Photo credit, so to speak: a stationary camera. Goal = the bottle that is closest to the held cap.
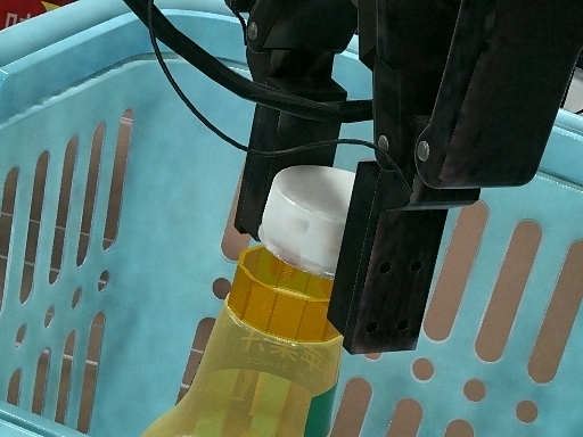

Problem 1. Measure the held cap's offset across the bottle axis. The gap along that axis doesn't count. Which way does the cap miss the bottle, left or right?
right
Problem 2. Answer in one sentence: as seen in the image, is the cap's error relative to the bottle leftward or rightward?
Its error is rightward.
